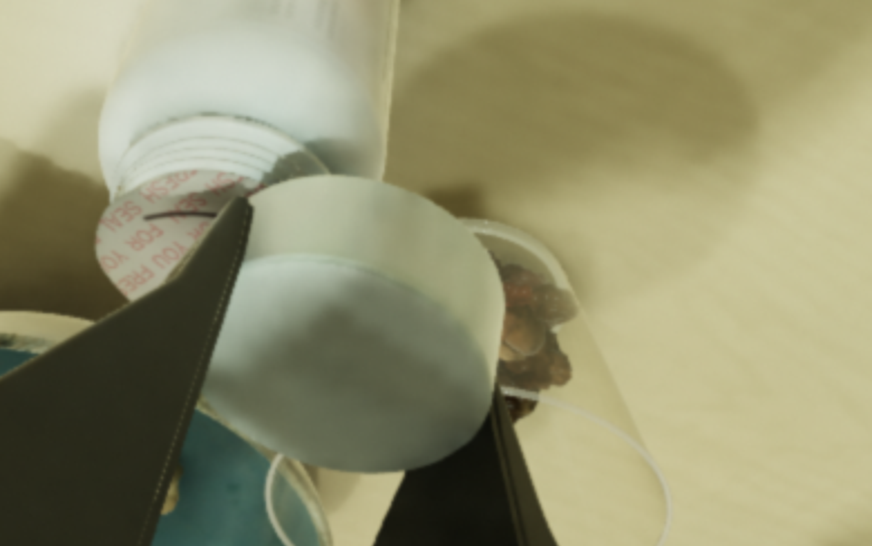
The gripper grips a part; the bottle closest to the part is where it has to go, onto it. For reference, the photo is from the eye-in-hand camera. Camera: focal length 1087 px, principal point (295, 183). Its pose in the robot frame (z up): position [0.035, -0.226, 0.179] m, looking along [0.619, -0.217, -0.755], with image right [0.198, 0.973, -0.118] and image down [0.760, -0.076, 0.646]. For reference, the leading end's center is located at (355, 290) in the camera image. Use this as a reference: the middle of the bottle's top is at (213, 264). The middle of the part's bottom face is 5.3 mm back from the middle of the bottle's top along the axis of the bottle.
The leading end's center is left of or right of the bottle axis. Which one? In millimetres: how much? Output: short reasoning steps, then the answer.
Leading end at (355, 290), bottle at (213, 264)
Gap along the axis ≈ 5.3 mm
Pushed straight on, it lands at (357, 265)
Its miss has a component of 141.8 px right
Scale that way ≈ 6.44 px/mm
Offset = 141.8 / 6.44 = 22.0 mm
Answer: right, 22.0 mm

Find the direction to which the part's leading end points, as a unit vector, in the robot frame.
[0.04, 0.11, -0.99]

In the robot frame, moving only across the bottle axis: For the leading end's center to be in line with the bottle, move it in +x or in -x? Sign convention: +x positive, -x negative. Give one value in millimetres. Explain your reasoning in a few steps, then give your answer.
Move right ≈ -22.0 mm, along [0.33, 0.95, 0.00]
Move away from the camera ≈ 5.4 mm, along [0.95, -0.33, 0.00]
x: -22.0 × 0.33 + 5.4 × 0.95 = -2.1 mm
Answer: -2.1

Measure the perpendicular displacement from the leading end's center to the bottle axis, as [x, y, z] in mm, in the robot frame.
[-2.0, -22.6, 0.0]

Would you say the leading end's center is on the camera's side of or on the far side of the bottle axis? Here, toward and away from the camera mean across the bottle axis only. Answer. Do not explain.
camera's side

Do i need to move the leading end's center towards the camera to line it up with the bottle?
no

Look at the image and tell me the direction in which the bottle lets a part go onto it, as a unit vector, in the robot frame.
[0.00, 0.00, -1.00]

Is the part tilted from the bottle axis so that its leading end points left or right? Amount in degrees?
right, 7 degrees

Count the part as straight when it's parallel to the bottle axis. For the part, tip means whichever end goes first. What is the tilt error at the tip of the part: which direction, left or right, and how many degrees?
Right, 7°
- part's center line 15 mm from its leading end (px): (334, 365)
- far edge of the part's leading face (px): (332, 383)
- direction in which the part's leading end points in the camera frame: [0.24, -0.62, 0.75]
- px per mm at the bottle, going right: 6.4
